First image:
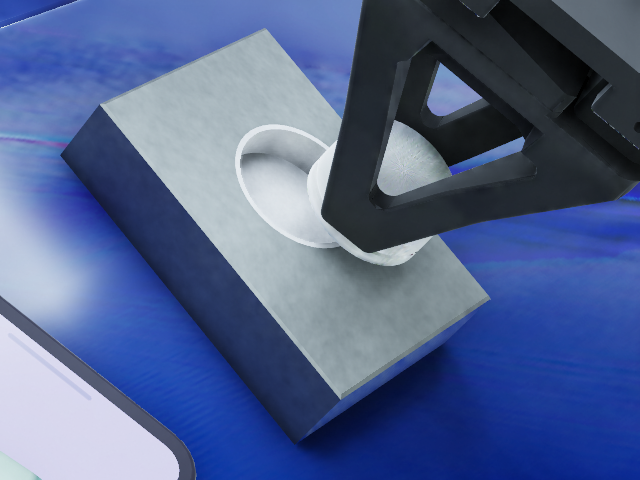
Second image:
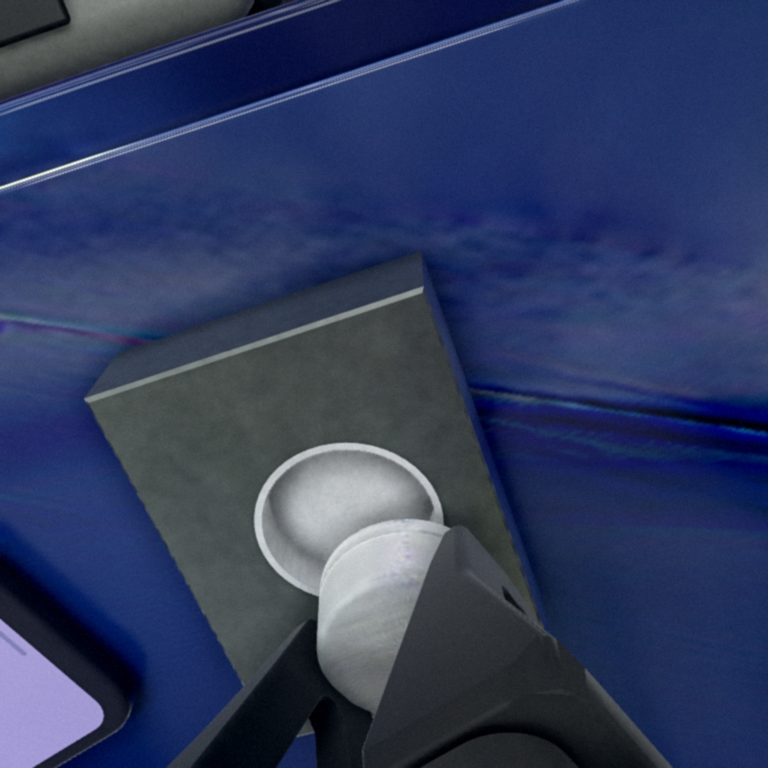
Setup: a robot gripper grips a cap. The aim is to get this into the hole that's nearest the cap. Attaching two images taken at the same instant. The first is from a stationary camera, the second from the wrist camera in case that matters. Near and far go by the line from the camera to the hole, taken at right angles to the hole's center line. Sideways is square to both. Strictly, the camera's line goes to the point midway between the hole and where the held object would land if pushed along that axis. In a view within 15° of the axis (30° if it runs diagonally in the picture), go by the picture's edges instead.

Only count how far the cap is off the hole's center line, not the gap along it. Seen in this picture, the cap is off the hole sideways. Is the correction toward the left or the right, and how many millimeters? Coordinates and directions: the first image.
Toward the left, 14.4 mm
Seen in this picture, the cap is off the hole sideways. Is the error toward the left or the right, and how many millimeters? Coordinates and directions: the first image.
Toward the right, 14.4 mm
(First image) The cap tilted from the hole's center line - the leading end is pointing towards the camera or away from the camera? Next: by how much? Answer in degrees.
towards, 1.4°
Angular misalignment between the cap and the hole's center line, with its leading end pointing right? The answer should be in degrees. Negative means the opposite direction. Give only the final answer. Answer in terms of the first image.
-1.0
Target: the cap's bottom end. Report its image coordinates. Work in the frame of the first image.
[364, 209]
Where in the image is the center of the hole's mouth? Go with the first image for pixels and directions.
[300, 185]
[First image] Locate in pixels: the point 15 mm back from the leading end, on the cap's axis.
[400, 171]
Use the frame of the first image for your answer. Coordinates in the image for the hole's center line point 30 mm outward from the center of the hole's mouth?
[369, 108]
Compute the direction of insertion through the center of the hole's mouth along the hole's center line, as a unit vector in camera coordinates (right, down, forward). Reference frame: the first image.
[-0.51, 0.55, 0.66]
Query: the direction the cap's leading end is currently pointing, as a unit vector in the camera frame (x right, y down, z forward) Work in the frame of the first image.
[-0.54, 0.55, 0.64]
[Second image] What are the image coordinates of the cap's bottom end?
[405, 590]
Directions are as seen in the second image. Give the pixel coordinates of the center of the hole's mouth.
[348, 525]
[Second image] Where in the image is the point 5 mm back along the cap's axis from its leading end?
[406, 608]
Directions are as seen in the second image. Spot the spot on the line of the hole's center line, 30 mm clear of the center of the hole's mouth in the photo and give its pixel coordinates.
[338, 640]
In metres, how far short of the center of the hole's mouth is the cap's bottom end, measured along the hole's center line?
0.0049 m
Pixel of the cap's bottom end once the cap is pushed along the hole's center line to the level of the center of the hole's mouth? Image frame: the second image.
[405, 573]
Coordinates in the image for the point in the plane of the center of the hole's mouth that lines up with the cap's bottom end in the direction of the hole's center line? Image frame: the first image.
[352, 221]
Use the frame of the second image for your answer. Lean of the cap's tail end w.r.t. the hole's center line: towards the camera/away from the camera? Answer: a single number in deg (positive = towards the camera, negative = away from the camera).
0.0
